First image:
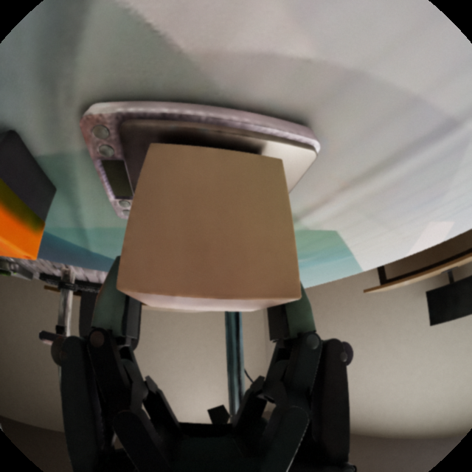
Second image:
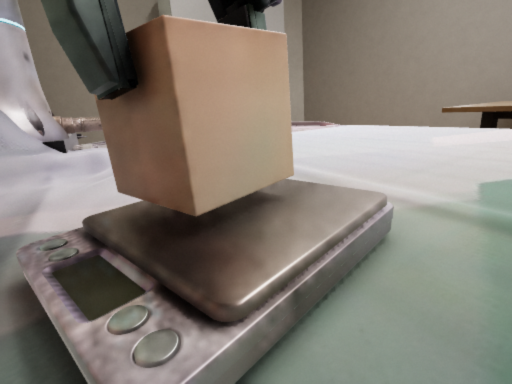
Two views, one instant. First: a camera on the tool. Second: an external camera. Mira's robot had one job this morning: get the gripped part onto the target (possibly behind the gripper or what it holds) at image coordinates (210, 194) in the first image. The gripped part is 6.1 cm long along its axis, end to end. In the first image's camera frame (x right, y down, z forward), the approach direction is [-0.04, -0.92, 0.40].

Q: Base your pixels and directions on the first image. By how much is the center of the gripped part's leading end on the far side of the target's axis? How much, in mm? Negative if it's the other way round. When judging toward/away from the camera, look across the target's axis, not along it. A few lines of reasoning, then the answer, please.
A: The first image: leading end at (210, 188), target at (210, 194)
The second image: leading end at (207, 184), target at (236, 205)
Let g be the gap along the axis, d the offset away from the first image's camera, and s the offset to the right in the first image
s ≈ 0.1 mm
In the first image it looks -3.1 mm out along the axis: 0.82 g + 0.57 d = -3.1
In the second image it looks 11.3 mm out along the axis: 0.95 g - 0.21 d + 0.24 s = 11.3
Solving: g = 8.1 mm, d = -17.1 mm
Answer: -17.1
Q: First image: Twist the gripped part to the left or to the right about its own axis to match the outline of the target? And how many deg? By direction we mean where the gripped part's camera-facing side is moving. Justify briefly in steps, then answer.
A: Across its leading end, its midline runs from (156, 184) to (262, 194)
Matched to the target, that would run from (156, 183) to (262, 195)
So it's rolled about 2° to the left
Answer: 2° right
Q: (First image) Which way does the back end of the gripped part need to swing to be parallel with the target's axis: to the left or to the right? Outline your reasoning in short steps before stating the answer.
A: Leading end at (210, 188)
50 mm back along its center line: (206, 281)
If it were straight, that would be at (209, 282)
The difference has a component of 3.0 px to the left
At about 2.27 px/mm, that's 3.0 / 2.27 = 1.3 mm
Its back end leans asin(1.3 / 50) = 1° that way, so its leading end points to the right
Answer: Right
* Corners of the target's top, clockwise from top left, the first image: (115, 124), (322, 152), (259, 232), (142, 224)
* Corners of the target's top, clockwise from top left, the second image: (75, 218), (239, 171), (392, 192), (226, 314)
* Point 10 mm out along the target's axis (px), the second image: (234, 183)
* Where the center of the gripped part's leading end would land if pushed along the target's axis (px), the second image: (208, 200)
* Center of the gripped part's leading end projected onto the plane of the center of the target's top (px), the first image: (210, 176)
